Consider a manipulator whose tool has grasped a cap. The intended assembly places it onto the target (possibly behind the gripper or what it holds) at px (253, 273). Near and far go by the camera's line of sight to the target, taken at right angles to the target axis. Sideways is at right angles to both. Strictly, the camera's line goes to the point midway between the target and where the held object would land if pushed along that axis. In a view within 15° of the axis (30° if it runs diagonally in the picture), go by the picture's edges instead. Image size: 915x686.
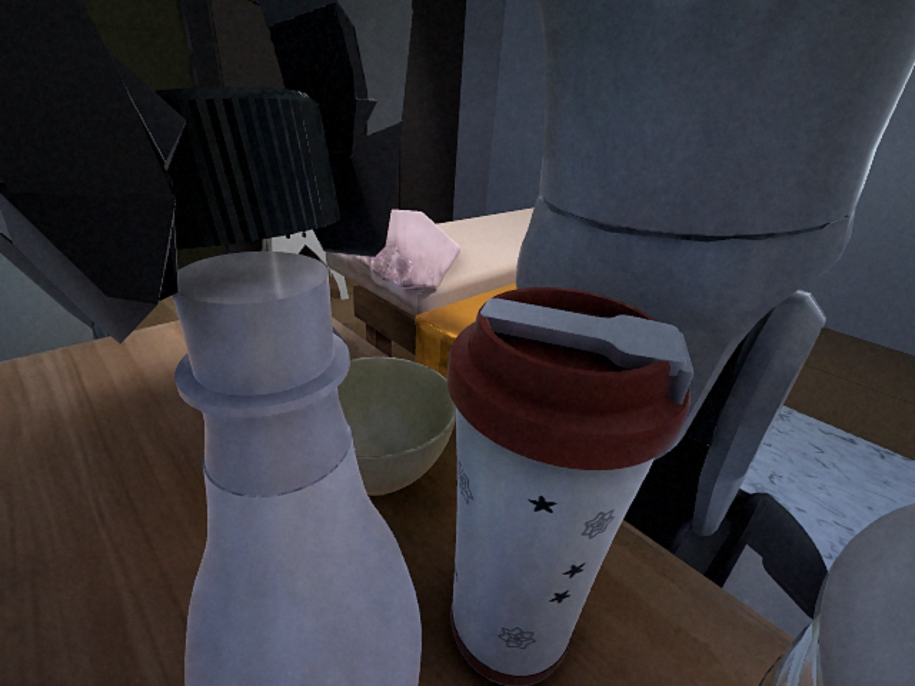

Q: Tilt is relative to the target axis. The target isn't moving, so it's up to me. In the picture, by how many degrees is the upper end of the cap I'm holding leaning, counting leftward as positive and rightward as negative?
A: 6°
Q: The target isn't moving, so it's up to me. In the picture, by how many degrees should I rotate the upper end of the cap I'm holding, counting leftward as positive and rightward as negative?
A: -6°
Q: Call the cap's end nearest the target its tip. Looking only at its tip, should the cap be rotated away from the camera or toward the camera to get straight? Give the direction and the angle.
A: Away from the camera, 10°
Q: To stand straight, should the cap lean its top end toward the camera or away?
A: toward
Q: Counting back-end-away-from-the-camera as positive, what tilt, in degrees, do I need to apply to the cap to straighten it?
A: -10 degrees
